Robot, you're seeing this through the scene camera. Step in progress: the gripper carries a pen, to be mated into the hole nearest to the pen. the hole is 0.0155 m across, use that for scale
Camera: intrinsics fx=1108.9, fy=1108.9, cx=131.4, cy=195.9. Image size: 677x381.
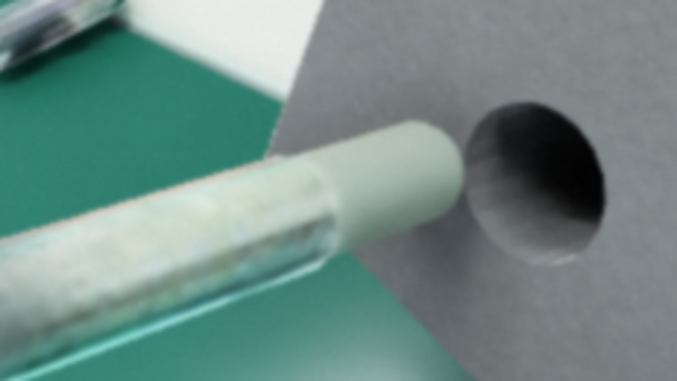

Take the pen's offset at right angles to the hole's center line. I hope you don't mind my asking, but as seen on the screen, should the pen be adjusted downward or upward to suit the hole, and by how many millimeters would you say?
Downward, 4.4 mm
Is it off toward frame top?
Yes
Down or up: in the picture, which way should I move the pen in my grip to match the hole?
down
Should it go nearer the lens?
Yes
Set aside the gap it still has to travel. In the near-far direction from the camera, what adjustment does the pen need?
Move it nearer the camera.
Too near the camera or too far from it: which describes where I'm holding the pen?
Too far from it.
